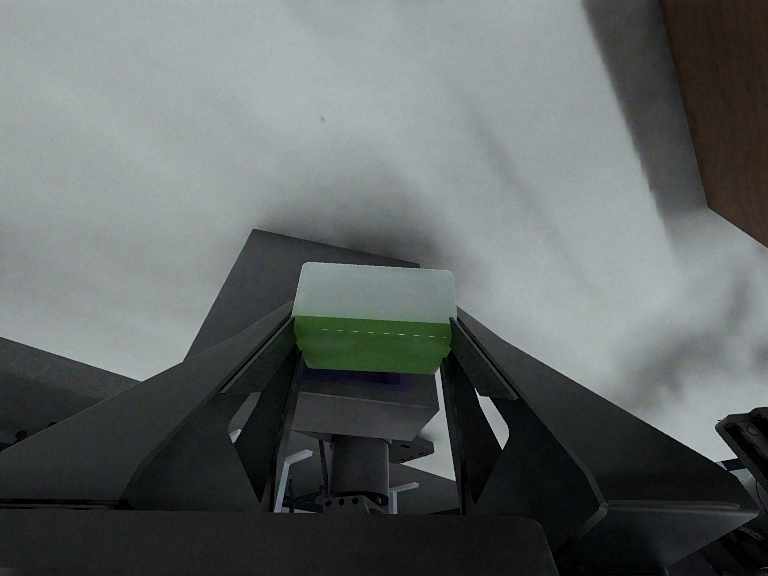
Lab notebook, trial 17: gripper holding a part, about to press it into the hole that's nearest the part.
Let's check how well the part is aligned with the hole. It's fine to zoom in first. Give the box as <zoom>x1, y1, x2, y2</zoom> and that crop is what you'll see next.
<zoom>140, 150, 450, 460</zoom>
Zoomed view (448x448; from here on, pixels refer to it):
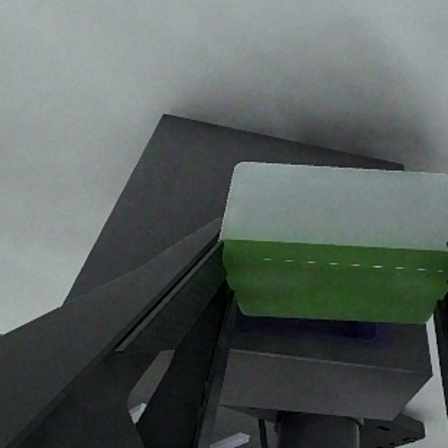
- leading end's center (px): [337, 277]
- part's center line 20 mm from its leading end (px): [339, 246]
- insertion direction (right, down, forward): [-0.27, 0.69, 0.67]
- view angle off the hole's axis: 35 degrees
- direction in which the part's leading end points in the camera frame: [-0.06, 0.54, 0.84]
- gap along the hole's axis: 8.8 mm
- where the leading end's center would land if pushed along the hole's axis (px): [330, 293]
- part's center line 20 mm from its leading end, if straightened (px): [356, 233]
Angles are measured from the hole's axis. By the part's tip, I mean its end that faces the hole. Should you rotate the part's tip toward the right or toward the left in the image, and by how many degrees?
Toward the left, 8°
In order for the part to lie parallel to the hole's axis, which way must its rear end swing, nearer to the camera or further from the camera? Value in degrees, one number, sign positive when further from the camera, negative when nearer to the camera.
+16
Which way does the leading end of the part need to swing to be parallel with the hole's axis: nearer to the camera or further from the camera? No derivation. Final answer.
nearer
